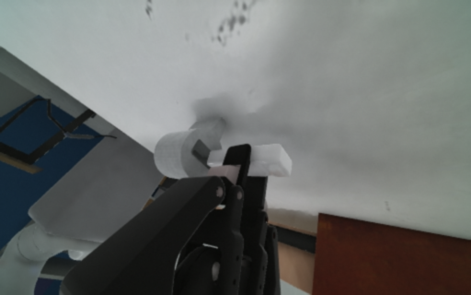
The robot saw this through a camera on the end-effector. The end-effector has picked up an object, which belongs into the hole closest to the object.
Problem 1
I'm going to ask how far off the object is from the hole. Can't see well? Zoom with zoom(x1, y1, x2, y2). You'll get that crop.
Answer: zoom(170, 90, 330, 250)
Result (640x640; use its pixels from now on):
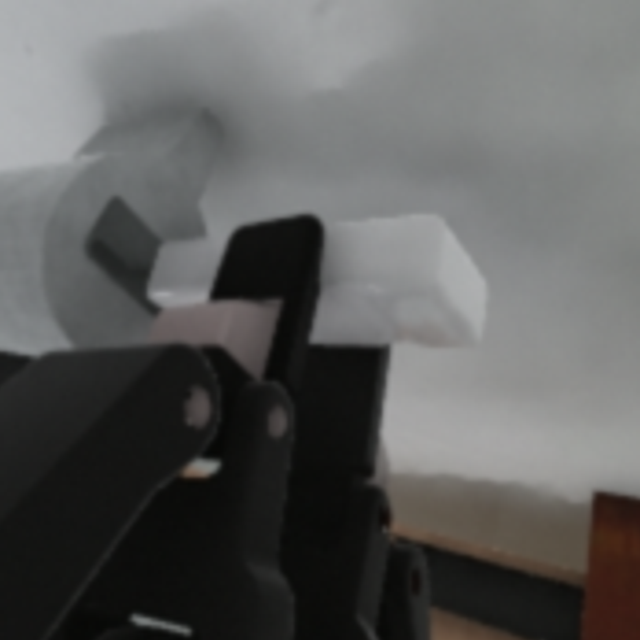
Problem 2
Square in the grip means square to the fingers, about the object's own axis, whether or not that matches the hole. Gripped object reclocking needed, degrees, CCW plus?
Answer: -9.0°
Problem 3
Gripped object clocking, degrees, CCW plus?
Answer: +9.0°
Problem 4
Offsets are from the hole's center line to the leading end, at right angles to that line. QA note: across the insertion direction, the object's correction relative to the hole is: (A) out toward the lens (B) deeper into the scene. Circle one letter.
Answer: A
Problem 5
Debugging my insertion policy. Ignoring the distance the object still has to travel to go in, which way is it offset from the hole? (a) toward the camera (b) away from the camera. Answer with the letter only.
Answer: b
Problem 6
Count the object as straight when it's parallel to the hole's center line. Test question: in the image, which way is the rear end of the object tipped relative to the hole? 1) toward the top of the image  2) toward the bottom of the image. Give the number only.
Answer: 1
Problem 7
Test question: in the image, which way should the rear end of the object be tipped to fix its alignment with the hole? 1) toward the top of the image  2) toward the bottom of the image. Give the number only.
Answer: 2
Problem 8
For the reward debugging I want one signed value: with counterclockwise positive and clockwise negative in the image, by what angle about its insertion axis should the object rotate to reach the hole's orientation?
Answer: -8.8°
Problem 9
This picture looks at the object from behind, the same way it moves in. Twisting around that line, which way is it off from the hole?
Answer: Counterclockwise.
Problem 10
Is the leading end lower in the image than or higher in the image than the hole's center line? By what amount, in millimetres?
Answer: lower, 7.8 mm
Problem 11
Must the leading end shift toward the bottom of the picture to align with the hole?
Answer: no
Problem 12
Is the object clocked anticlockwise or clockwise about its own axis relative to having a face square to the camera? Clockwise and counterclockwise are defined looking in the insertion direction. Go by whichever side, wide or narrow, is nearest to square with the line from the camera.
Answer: clockwise
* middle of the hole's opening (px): (138, 260)
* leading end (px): (187, 293)
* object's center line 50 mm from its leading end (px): (365, 287)
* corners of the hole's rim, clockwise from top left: (114, 191), (188, 269), (161, 323), (78, 248)
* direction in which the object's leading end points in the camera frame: [-0.81, 0.09, 0.59]
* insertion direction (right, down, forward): [-0.80, 0.02, 0.60]
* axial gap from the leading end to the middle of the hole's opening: 3.3 mm
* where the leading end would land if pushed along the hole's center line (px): (178, 293)
